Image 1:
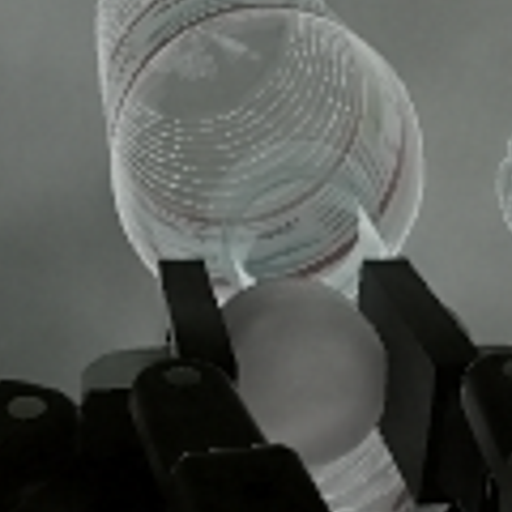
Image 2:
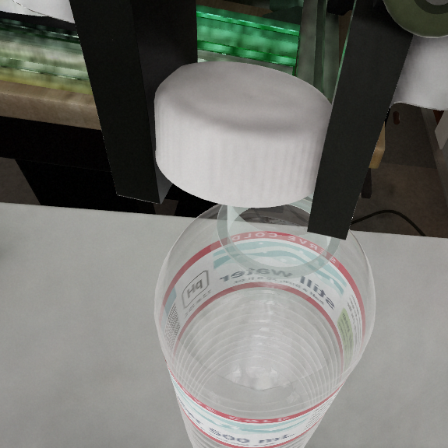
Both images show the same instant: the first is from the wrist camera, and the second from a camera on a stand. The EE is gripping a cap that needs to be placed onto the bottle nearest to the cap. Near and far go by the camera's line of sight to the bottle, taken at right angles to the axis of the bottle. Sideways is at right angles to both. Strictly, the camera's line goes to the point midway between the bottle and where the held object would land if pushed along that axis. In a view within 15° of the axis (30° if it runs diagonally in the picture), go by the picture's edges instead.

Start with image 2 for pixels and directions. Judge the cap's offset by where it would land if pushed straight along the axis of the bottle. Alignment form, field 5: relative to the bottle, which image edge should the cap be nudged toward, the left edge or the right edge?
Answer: Right edge
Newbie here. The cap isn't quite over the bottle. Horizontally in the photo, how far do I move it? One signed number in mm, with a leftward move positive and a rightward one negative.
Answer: -8 mm
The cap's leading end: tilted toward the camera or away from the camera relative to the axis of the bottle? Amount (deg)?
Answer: 12 deg toward
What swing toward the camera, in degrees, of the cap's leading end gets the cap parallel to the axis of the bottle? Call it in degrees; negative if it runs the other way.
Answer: -12
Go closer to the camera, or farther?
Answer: Farther.
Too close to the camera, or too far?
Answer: Too close.
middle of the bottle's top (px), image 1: (301, 244)
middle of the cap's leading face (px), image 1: (285, 363)
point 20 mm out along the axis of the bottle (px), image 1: (327, 298)
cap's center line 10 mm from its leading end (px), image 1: (299, 385)
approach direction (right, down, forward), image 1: [-0.08, -0.44, 0.89]
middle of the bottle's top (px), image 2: (281, 222)
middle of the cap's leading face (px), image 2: (244, 156)
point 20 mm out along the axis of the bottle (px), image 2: (291, 159)
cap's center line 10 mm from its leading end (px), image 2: (250, 101)
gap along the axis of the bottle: 26 mm
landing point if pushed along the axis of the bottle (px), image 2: (241, 244)
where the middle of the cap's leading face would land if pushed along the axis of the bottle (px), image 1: (257, 287)
